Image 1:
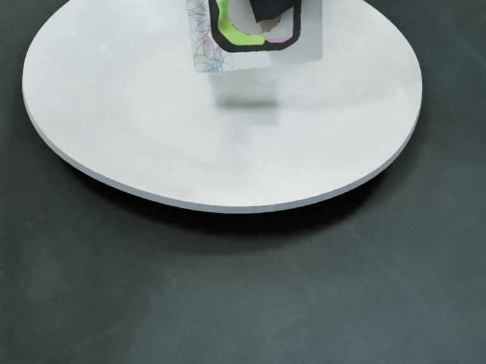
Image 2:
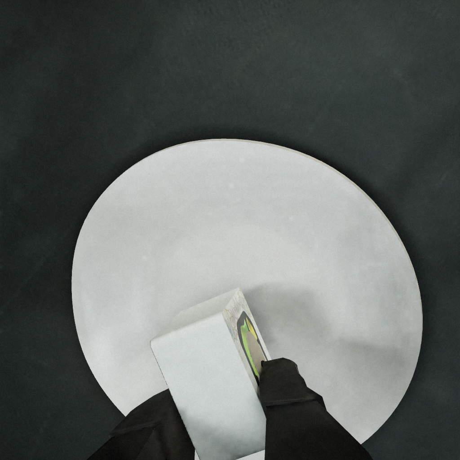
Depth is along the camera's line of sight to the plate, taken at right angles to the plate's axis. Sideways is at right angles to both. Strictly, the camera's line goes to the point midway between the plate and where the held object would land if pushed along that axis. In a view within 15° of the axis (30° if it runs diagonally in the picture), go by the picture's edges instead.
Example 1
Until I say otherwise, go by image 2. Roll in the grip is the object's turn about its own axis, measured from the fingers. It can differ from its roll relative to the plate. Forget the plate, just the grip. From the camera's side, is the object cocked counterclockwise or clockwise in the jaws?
counterclockwise
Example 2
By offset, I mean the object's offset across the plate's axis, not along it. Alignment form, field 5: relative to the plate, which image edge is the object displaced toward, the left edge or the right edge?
Right edge
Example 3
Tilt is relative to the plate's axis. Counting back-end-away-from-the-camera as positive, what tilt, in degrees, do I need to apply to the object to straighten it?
11 degrees
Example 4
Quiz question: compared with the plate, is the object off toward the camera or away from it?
Away from it
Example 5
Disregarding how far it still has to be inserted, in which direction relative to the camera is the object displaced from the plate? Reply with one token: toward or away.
away
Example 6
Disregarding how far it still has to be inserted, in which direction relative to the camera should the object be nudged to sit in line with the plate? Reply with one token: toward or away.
toward
